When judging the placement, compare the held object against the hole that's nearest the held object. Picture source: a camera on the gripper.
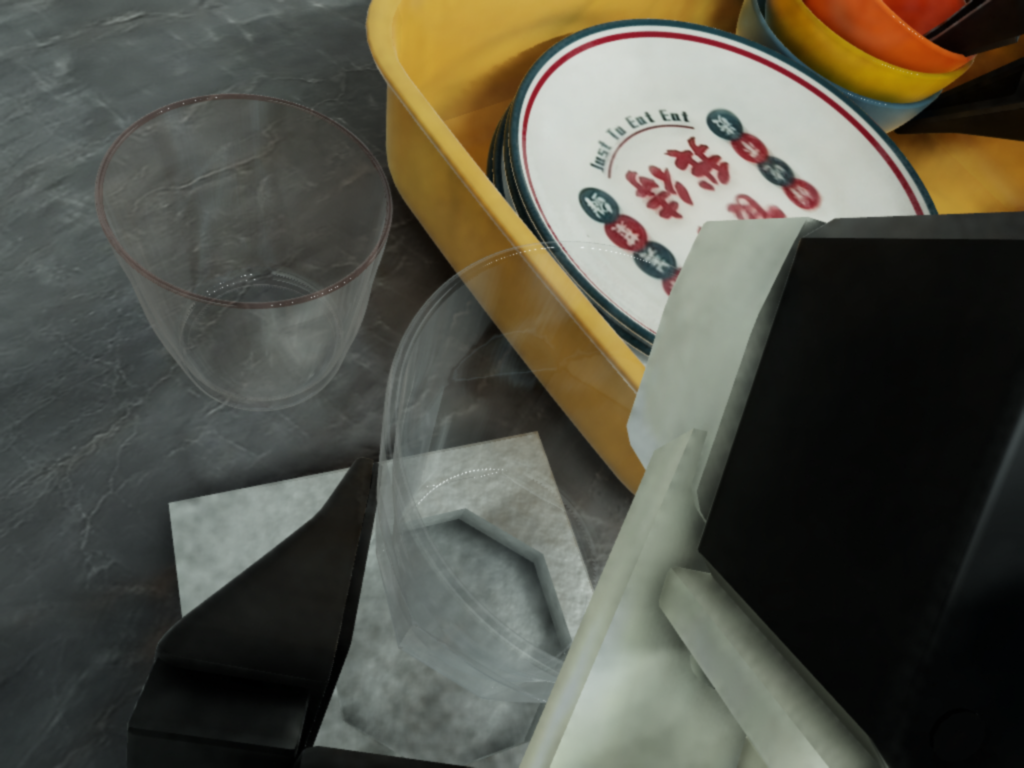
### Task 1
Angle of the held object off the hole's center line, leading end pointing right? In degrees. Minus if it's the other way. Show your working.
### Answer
Leading end at [489, 574]
50 mm back along its center line: [551, 513]
If it were straight, that would be at [544, 516]
The difference has a component of 7.7 px right
At about 4.45 px/mm, that's 7.7 / 4.45 = 1.7 mm
Its back end leans asin(1.7 / 50) = 2° that way, so its leading end points left
=> -2
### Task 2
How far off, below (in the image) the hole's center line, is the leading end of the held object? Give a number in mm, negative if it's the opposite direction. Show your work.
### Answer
Leading end at [489, 574], hole at [452, 629]
Gap along the axis ≈ 10.4 mm
Pushed straight in, it lands at [481, 583]
Its miss has a component of 47.9 px toward the top of the picture
Scale that way ≈ 3.65 px/mm
Offset = 47.9 / 3.65 = 13.1 mm
=> -13.1
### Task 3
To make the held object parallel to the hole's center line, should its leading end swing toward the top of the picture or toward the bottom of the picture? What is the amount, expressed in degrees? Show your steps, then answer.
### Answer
Leading end at [489, 574]
50 mm back along its center line: [551, 513]
If it were straight, that would be at [544, 516]
The difference has a component of 3.9 px toward the top of the picture
At about 4.47 px/mm, that's 3.9 / 4.47 = 0.9 mm
Its back end leans asin(0.9 / 50) = 1° that way, so its leading end points toward the bottom of the picture
=> up, 1°
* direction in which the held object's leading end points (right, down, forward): [-0.29, 0.49, 0.82]
